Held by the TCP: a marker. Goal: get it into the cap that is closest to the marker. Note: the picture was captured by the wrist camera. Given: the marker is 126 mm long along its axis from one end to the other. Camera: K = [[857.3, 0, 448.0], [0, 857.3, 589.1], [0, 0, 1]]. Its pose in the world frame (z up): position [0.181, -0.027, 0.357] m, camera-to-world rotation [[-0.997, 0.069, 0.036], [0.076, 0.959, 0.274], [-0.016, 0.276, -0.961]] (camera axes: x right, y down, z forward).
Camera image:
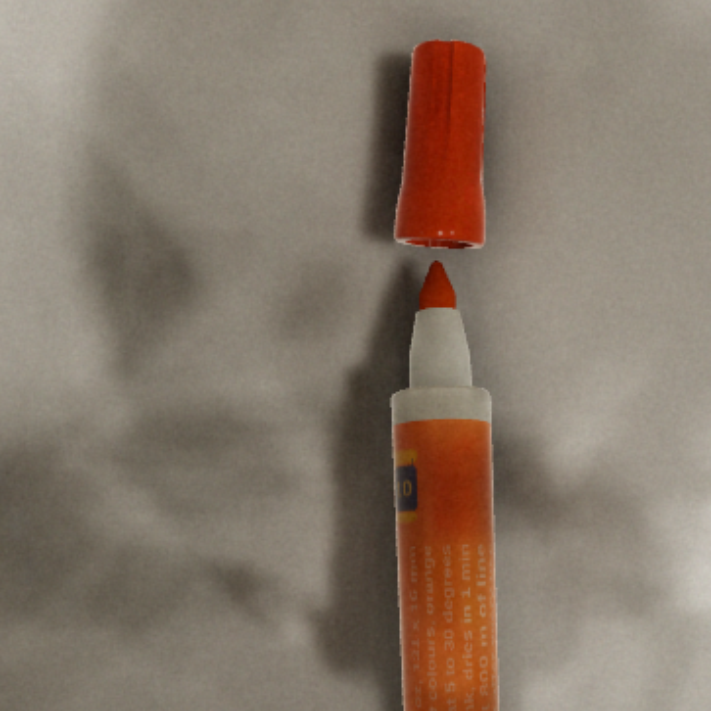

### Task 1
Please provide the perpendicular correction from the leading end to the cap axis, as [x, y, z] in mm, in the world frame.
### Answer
[-0.4, 0.0, -0.1]
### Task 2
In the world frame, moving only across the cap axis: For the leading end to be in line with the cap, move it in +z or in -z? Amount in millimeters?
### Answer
Hard to tell from this view: somewhere between 5 mm -z and 7 mm +z. A closer look or another angle would help.
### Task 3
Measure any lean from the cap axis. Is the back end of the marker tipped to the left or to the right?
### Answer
right
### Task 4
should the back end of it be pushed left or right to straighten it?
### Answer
left
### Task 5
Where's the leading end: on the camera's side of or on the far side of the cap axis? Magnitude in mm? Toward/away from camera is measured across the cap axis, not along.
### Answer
Hard to tell from this view: somewhere between 6 mm to the camera's side and 7 mm to the far side. A closer look or another angle would help.
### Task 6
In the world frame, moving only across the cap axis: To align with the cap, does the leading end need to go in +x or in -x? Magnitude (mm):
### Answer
0 mm
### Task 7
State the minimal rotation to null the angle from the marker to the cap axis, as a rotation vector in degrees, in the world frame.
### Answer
[-13, 2, -6]
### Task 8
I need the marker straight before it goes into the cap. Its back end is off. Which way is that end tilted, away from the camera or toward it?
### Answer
Toward the camera.
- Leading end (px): [436, 260]
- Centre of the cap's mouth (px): [439, 243]
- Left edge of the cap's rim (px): [405, 241]
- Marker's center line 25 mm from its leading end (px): [441, 414]
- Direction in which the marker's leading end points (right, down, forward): [-0.03, -1.00, -0.05]
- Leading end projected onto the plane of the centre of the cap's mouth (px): [437, 243]
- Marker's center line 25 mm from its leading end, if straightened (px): [427, 415]
